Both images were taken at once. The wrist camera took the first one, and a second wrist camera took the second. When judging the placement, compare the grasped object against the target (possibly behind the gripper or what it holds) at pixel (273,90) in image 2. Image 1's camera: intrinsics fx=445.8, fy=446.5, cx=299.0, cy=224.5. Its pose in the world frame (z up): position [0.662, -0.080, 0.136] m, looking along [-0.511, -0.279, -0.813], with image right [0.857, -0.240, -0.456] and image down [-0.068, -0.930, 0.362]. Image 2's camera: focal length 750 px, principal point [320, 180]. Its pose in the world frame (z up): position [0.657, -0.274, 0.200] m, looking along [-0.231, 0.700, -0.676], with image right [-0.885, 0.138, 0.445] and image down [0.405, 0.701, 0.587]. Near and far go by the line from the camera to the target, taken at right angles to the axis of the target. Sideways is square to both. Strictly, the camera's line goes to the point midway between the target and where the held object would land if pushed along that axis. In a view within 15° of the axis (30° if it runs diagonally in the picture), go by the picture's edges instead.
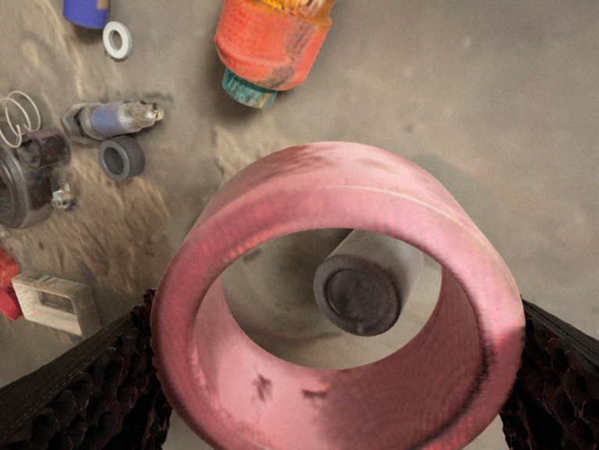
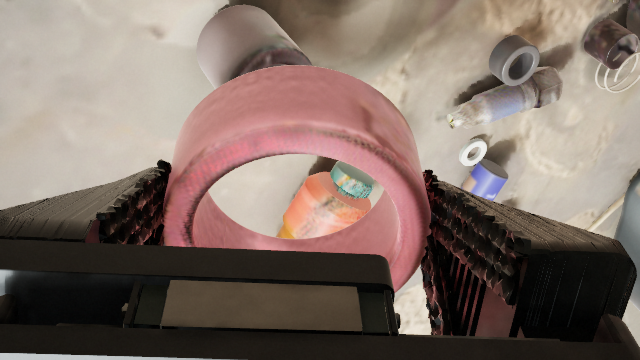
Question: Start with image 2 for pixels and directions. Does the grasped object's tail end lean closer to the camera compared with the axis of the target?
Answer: Yes

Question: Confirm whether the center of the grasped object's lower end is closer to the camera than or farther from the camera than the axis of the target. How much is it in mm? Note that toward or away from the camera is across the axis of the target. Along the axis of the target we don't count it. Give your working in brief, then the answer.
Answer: Image 2: leading end at [296, 169], target at [273, 90]
Image 1: leading end at [330, 281], target at [354, 297]
Let g be the gap along the axis, d the offset away from image 2's camera, and s the offset to the right in image 2
s ≈ -8.7 mm
In image 2 it looks 21.7 mm out along the axis: 0.64 g + 0.77 d + 0.02 s = 21.7
In image 1 it looks 0.4 mm out along the axis: 0.61 g - 0.39 d + 0.69 s = 0.4
Solving: g = 18.7 mm, d = 12.9 mm
So: 12.9 mm farther

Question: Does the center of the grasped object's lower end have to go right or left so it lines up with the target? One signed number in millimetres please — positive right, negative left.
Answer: +8.7

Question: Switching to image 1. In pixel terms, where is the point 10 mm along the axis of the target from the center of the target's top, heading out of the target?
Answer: [341, 315]

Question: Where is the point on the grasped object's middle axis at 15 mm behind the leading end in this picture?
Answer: [331, 317]

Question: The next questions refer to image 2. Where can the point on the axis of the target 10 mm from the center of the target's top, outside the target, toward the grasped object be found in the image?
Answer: [288, 108]

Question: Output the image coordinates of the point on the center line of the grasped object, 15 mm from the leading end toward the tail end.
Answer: [296, 203]

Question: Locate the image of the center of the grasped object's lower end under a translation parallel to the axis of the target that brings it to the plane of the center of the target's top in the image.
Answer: [270, 134]

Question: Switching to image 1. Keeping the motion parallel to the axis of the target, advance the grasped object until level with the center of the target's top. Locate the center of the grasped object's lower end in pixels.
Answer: [356, 250]

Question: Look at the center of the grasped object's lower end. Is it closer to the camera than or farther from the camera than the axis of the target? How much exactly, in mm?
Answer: 13.6 mm closer

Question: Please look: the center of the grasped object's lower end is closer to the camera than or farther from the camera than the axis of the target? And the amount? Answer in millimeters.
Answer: 13.6 mm closer
